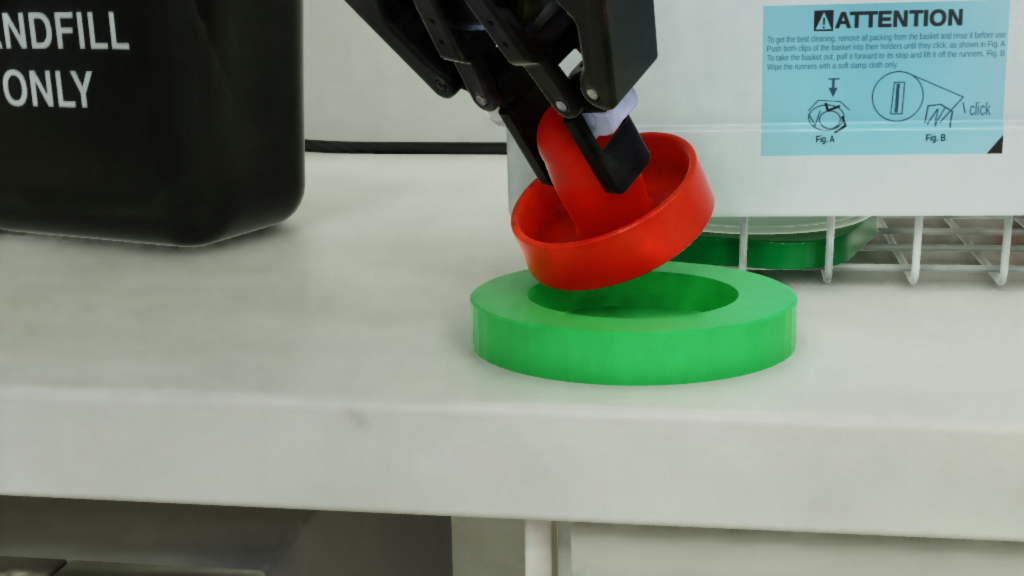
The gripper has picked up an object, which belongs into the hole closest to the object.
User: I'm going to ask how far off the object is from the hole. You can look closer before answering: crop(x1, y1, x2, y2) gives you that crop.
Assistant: crop(470, 0, 930, 460)
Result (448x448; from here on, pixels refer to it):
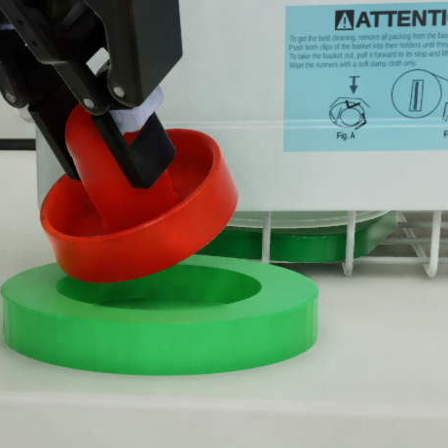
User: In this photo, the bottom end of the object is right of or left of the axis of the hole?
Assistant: Left
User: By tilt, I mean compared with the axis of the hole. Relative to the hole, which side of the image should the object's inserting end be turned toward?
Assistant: Left
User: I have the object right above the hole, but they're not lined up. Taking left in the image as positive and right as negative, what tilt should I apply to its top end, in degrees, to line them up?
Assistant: -20°
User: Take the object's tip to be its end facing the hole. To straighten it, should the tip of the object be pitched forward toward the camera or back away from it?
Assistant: The tip should be pitched forward toward the camera.
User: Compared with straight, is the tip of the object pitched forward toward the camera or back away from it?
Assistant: The tip is pitched back away from the camera.
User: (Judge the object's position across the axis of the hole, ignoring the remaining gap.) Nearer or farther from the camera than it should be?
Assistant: farther
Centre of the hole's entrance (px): (158, 285)
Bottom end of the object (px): (146, 225)
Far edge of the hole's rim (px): (157, 263)
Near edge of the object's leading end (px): (159, 274)
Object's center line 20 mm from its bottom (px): (128, 183)
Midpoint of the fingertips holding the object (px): (124, 170)
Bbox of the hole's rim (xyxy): [55, 263, 261, 309]
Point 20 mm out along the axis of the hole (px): (158, 233)
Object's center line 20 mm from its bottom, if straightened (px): (146, 173)
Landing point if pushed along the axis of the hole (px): (146, 275)
